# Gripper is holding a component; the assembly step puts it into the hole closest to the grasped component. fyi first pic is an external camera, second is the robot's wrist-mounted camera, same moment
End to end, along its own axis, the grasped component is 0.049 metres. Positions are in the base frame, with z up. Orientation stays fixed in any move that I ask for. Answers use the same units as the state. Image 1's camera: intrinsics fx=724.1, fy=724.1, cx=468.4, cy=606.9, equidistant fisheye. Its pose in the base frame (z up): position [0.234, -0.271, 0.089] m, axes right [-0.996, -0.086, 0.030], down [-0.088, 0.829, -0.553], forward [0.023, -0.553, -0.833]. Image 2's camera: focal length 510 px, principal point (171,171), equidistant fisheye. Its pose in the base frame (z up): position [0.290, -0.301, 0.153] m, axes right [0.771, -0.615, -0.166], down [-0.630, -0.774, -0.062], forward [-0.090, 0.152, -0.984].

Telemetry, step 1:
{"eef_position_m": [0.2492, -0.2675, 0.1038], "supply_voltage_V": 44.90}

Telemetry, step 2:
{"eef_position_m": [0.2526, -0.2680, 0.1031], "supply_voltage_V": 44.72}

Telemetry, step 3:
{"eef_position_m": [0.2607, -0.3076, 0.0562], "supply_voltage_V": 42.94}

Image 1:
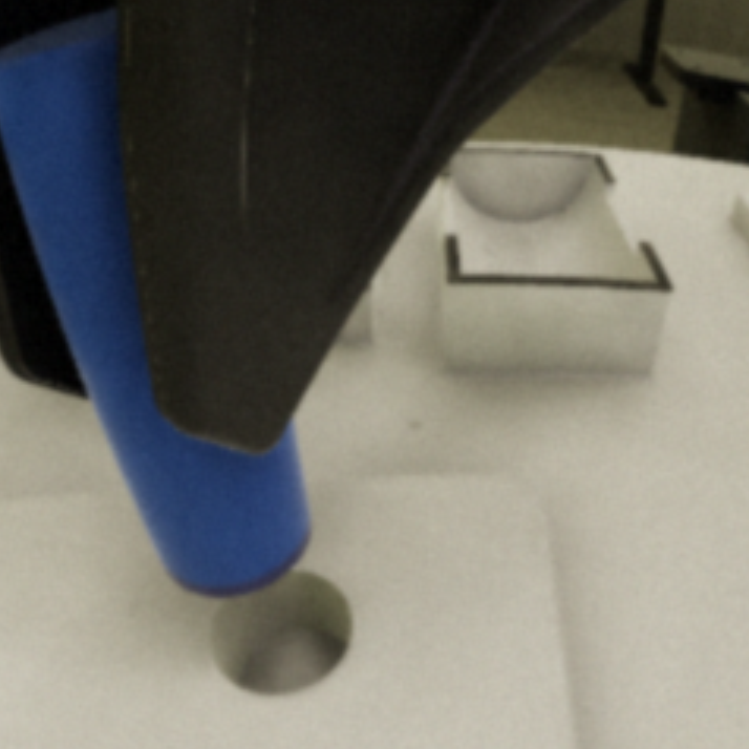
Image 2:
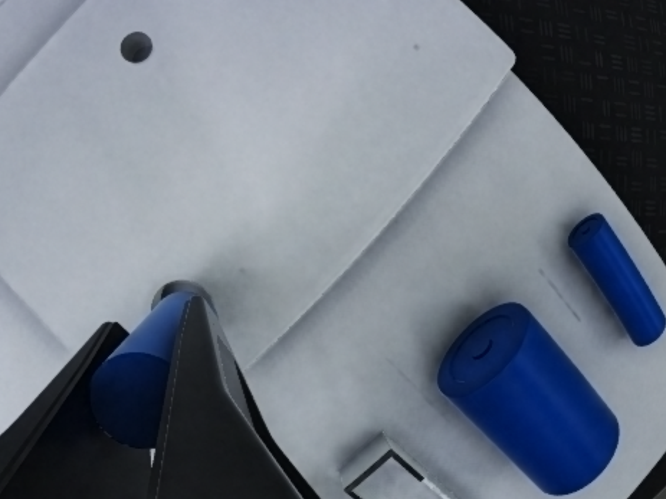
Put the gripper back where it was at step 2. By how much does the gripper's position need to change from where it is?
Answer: [-0.0081, 0.0396, 0.0469]
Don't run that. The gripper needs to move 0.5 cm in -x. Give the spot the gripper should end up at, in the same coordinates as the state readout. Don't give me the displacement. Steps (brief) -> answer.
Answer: Now at [0.2607, -0.3076, 0.0562]
Move by [-0.0050, 0.0000, 0.0000]
x: 0.2607 - 0.0050 = 0.2557
y: -0.3076 + 0.0000 = -0.3076
z: 0.0562 + 0.0000 = 0.0562
Final answer: [0.2557, -0.3076, 0.0562]
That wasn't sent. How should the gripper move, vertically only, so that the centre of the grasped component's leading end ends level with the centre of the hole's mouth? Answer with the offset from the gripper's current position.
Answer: [0.0000, 0.0000, -0.0145]
